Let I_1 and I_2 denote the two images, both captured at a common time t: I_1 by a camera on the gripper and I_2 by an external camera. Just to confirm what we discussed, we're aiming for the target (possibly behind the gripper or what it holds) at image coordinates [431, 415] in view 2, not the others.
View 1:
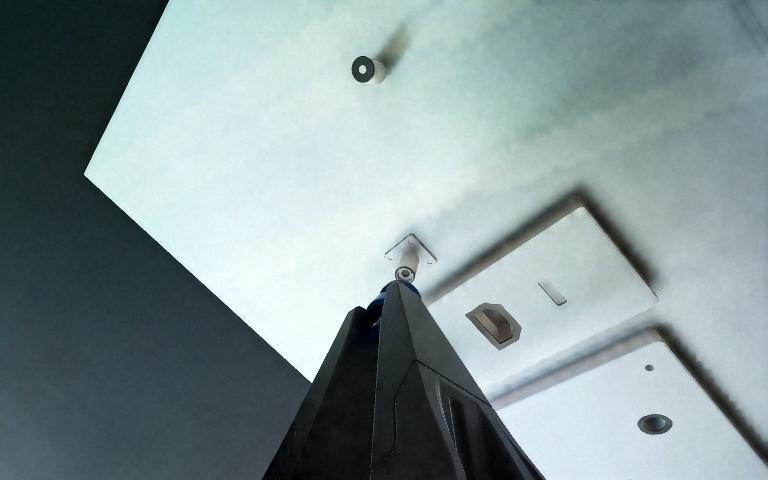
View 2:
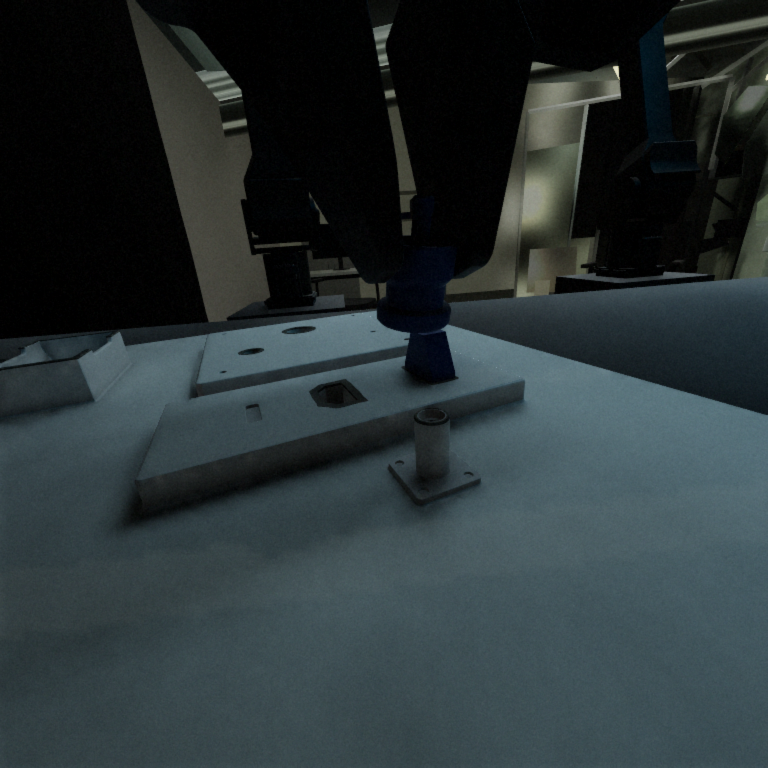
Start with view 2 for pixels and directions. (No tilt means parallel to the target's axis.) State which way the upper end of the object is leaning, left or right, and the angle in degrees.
Right, 7.0 degrees
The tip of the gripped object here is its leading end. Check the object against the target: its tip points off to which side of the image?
Left
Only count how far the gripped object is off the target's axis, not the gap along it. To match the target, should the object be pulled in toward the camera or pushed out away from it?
Pushed out
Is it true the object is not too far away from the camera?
Yes
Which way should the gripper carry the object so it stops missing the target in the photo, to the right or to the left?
It should carry it to the right.
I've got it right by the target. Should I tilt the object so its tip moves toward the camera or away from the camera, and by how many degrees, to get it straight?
Tip toward the camera, 9.3°
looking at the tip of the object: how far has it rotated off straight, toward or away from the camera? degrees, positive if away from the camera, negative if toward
+9.3°
